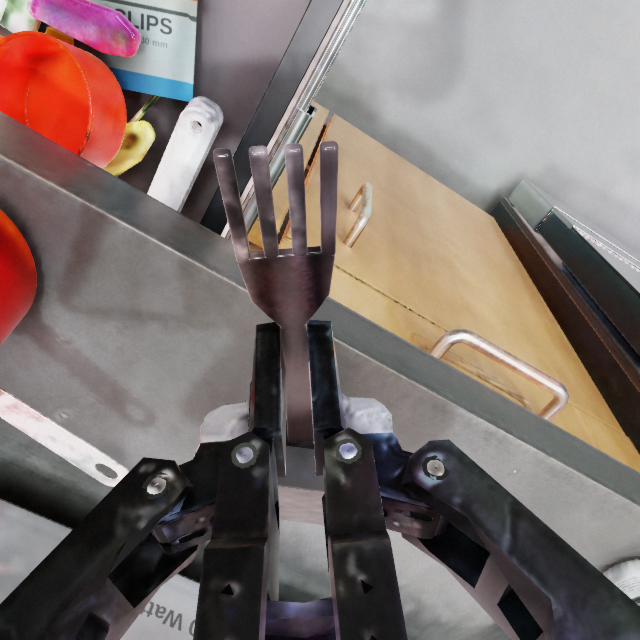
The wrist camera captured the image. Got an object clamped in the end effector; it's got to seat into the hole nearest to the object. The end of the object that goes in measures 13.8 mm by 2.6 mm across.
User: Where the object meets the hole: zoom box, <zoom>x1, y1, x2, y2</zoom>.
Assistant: <zoom>250, 380, 350, 480</zoom>
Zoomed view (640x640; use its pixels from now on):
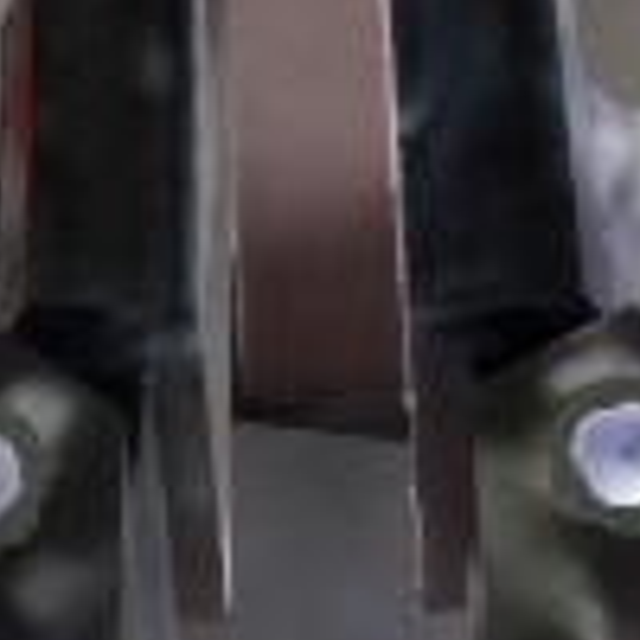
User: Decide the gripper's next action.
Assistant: Tilt the object's back end 3° right and 7° away from the camera, pivoting on its leading end. Twist it 12° clockwise, as seen from its back end. Move the object 1.9 mm left. Then guide it straight in.
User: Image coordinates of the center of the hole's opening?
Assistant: (317, 403)
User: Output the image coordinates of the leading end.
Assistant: (347, 381)
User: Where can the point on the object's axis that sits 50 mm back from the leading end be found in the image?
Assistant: (316, 83)
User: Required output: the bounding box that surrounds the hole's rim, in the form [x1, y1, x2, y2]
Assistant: [202, 363, 431, 445]
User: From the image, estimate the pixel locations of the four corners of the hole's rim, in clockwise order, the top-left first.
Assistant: (212, 363), (431, 391), (424, 445), (202, 416)
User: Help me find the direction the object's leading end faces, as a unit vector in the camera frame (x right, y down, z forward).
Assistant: [0.01, 0.51, 0.86]
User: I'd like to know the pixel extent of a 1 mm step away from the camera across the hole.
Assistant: 13.7
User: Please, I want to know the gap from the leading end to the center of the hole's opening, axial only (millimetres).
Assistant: 3.7 mm
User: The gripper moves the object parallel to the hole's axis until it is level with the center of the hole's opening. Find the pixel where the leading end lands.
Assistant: (345, 405)
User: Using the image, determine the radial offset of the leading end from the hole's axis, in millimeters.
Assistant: 1.9 mm
